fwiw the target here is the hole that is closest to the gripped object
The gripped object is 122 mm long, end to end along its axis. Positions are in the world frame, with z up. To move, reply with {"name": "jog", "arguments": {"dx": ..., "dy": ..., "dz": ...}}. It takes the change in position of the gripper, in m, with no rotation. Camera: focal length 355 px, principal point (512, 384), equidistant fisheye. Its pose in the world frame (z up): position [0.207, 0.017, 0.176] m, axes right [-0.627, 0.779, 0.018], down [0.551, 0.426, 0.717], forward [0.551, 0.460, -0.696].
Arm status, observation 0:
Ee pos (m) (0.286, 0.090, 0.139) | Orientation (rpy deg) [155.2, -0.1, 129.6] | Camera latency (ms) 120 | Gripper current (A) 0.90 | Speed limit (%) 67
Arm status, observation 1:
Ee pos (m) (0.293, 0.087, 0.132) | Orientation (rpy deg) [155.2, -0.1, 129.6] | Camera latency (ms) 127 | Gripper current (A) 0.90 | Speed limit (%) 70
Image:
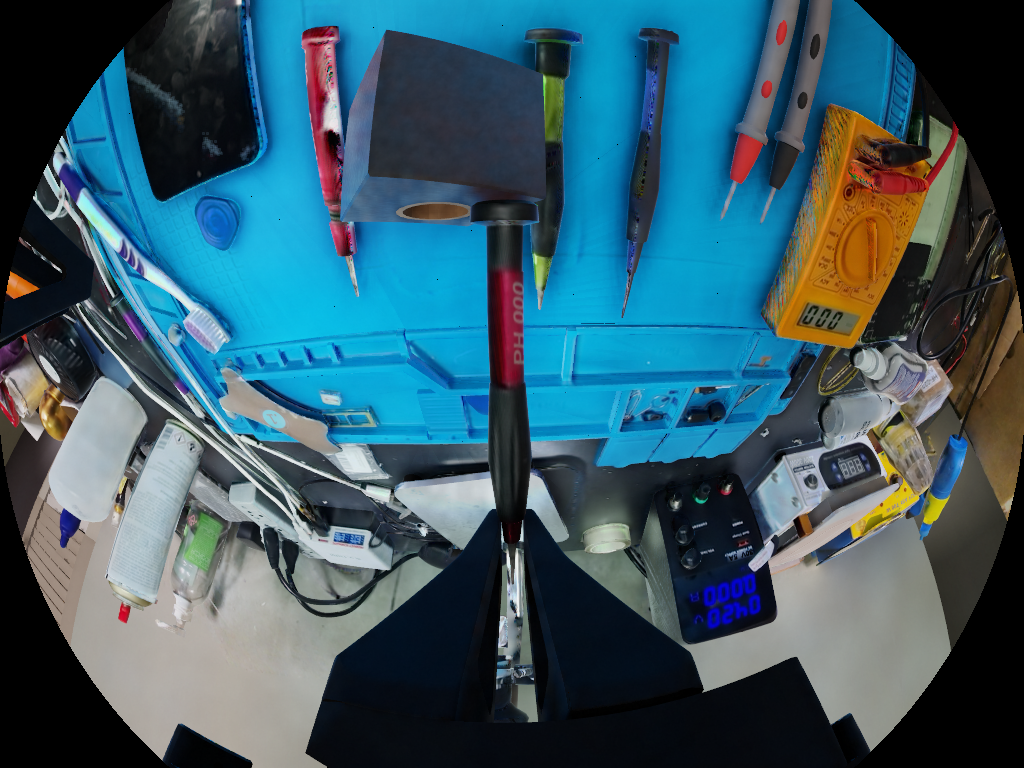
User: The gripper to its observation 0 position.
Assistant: {"name": "jog", "arguments": {"dx": -0.007, "dy": 0.003, "dz": 0.007}}

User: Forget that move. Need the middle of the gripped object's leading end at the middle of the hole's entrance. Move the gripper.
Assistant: {"name": "jog", "arguments": {"dx": 0.015, "dy": -0.010, "dz": -0.012}}
